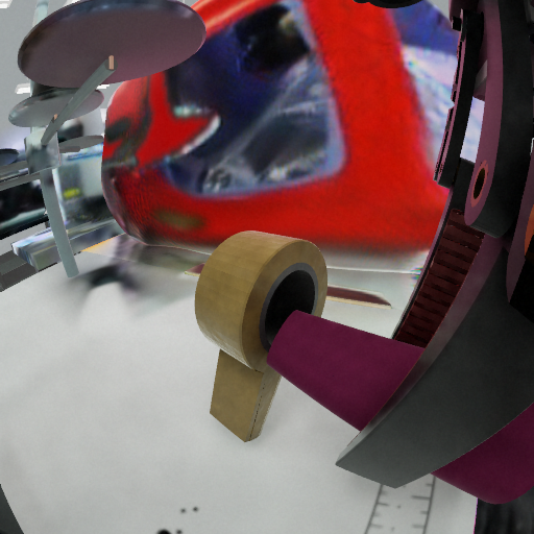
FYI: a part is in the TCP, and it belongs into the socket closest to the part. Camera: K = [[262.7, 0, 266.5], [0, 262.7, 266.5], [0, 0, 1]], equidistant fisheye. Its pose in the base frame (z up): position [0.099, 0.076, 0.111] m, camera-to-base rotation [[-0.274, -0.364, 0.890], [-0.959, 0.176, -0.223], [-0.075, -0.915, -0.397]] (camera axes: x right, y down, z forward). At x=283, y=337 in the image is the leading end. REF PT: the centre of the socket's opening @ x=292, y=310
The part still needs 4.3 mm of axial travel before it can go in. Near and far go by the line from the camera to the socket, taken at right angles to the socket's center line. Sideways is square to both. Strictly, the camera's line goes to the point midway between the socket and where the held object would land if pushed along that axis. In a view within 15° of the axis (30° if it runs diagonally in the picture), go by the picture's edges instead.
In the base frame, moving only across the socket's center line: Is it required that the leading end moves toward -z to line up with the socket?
No
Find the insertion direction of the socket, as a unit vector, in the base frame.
[0.85, 0.53, 0.00]
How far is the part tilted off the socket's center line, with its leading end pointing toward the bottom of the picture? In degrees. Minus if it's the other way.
-4
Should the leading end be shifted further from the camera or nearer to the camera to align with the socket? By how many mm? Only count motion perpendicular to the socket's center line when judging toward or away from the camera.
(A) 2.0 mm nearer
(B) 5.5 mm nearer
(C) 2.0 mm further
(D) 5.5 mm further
D
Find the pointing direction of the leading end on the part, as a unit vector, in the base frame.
[0.70, 0.66, 0.27]
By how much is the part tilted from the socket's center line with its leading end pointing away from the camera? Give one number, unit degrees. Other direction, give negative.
-18
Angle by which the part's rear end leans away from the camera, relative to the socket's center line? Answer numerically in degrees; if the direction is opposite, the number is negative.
18
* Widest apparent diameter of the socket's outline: 82 px
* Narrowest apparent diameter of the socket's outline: 43 px
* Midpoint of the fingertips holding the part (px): x=390, y=415
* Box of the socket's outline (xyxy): [264, 269, 314, 347]
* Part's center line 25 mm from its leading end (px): x=348, y=370
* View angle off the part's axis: 78°
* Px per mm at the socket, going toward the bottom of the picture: 2.7
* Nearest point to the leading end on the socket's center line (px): x=302, y=313
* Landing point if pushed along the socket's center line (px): x=273, y=333
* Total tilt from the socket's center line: 19°
